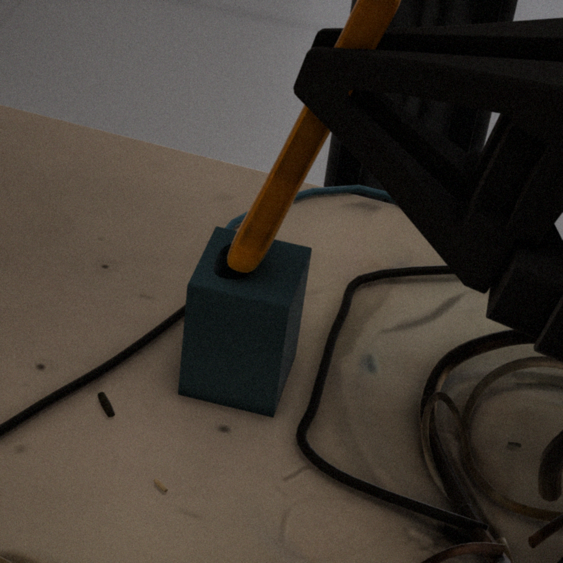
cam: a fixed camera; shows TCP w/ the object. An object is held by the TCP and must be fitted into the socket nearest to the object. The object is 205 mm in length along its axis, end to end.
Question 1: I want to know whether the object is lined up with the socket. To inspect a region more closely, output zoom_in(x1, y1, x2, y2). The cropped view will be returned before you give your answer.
zoom_in(170, 120, 410, 360)
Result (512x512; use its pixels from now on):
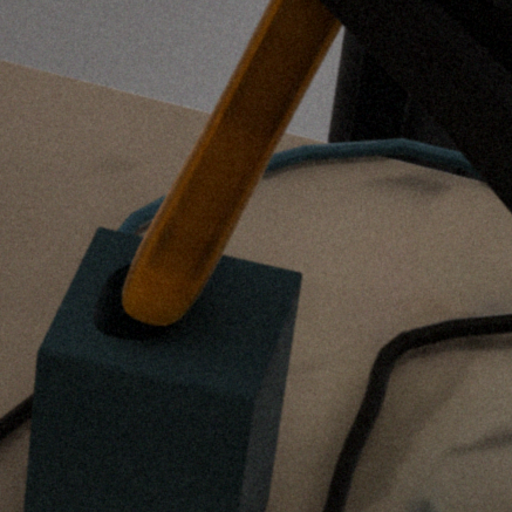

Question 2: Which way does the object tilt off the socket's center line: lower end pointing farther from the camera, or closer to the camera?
closer

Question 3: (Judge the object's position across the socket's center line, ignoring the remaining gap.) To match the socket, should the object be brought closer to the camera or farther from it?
Farther

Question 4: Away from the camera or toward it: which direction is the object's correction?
Away from the camera.

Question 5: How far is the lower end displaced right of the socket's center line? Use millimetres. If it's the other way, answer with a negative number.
+1.3

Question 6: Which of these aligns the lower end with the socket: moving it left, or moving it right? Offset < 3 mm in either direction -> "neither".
neither
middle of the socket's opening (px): [140, 301]
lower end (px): [148, 306]
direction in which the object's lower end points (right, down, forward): [-0.41, 0.74, 0.54]
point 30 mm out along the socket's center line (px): [159, 133]
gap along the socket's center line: 1.3 mm
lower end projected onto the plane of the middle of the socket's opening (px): [148, 313]
